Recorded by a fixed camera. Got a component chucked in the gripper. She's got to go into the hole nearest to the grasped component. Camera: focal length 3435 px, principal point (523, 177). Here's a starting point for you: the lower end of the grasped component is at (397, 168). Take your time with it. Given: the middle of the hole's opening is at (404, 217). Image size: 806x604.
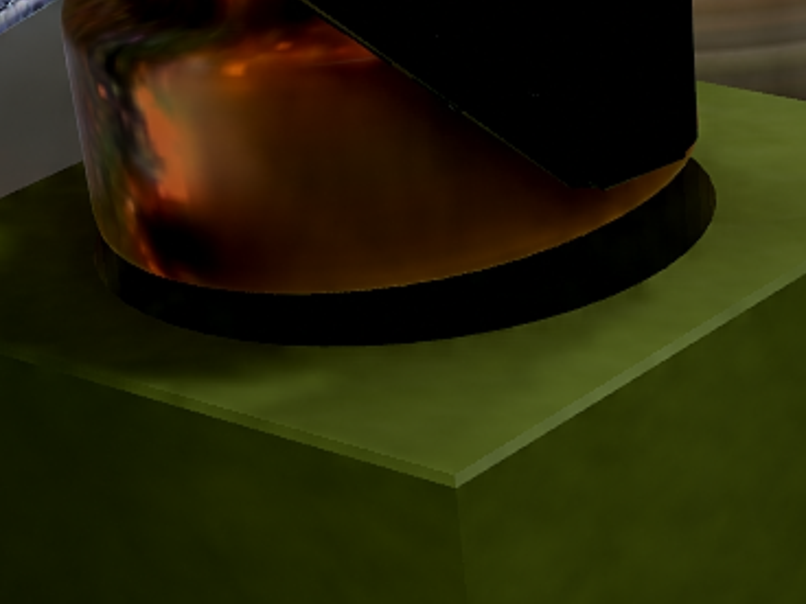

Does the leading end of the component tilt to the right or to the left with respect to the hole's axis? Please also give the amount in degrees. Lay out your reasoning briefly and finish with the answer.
Leading end at (397, 168)
10 mm back along its center line: (381, 69)
If it were straight, that would be at (387, 67)
The difference has a component of 6.5 px to the left
At about 10.79 px/mm, that's 6.5 / 10.79 = 0.6 mm
Its tail end leans asin(0.6 / 10) = 3° that way, so its leading end points to the right
=> Right, 3°

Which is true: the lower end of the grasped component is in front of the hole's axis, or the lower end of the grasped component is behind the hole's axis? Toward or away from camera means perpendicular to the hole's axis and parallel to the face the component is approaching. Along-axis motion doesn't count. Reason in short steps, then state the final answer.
Leading end at (397, 168), hole at (404, 217)
Gap along the axis ≈ 4.5 mm
Pushed straight in, it lands at (402, 212)
Its miss has a component of 4.7 px away from the viewer
Scale that way ≈ 3.92 px/mm
Offset = 4.7 / 3.92 = 1.2 mm
=> Behind

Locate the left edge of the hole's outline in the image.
(93, 248)

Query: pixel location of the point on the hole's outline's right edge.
(714, 186)

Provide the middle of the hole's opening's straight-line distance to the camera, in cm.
32.3 cm

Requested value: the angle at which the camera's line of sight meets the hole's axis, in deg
68°

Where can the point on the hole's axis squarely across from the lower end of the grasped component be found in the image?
(400, 172)
